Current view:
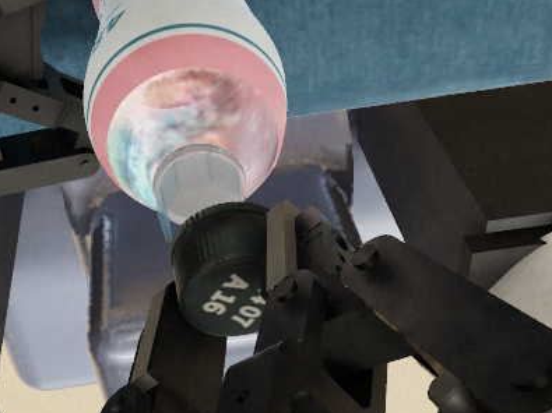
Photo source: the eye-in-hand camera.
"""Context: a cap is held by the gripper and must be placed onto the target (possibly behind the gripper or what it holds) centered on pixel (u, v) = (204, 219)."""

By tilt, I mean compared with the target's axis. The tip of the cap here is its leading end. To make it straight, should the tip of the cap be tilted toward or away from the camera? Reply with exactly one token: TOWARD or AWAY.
AWAY

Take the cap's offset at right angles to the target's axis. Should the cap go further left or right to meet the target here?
left

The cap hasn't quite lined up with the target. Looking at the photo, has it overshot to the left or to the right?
It has overshot to the right.

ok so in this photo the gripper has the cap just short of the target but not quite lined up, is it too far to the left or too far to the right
too far to the right
